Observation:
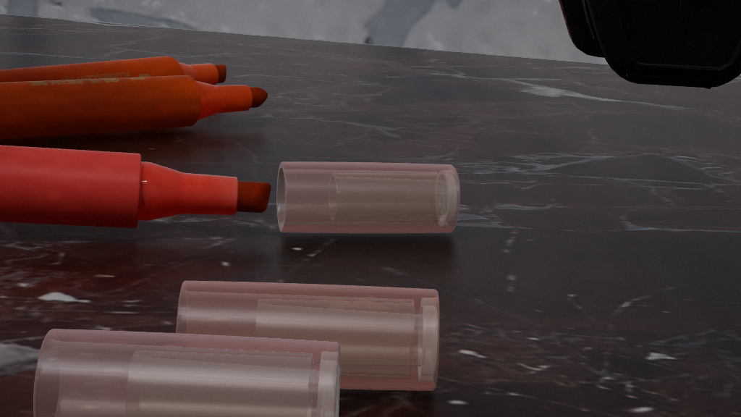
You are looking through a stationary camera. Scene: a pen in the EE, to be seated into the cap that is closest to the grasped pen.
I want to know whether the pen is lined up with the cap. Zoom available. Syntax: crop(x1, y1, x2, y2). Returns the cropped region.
crop(90, 120, 300, 330)
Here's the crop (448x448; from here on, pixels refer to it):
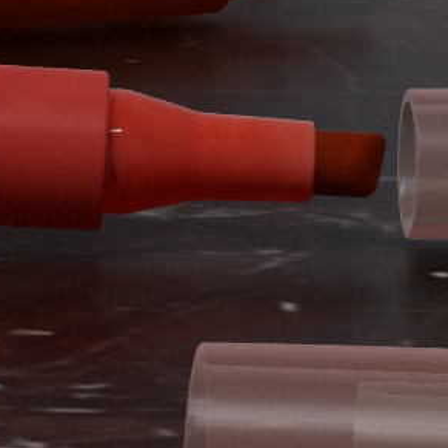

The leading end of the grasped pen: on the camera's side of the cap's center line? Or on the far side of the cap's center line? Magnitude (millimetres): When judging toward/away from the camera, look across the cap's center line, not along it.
2 mm to the camera's side

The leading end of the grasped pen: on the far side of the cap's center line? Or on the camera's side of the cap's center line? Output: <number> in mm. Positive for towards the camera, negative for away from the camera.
2

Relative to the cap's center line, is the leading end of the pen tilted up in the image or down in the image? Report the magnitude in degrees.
3° down

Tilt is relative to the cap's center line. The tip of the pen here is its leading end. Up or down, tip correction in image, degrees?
Up 3°

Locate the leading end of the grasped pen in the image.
(384, 165)

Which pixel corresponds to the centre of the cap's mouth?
(407, 163)

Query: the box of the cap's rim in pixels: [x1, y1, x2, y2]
[399, 104, 415, 223]

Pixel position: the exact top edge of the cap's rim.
(407, 104)

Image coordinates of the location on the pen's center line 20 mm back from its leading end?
(171, 154)

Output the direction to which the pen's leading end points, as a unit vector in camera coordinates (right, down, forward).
[0.98, 0.05, 0.21]

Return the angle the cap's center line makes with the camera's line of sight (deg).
82

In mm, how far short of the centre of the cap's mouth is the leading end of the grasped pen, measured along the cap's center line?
2 mm

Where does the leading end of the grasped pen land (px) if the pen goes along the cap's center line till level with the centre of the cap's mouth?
(409, 165)

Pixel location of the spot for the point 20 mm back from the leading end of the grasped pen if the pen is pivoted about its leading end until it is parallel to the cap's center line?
(171, 164)

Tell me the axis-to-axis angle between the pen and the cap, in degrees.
3
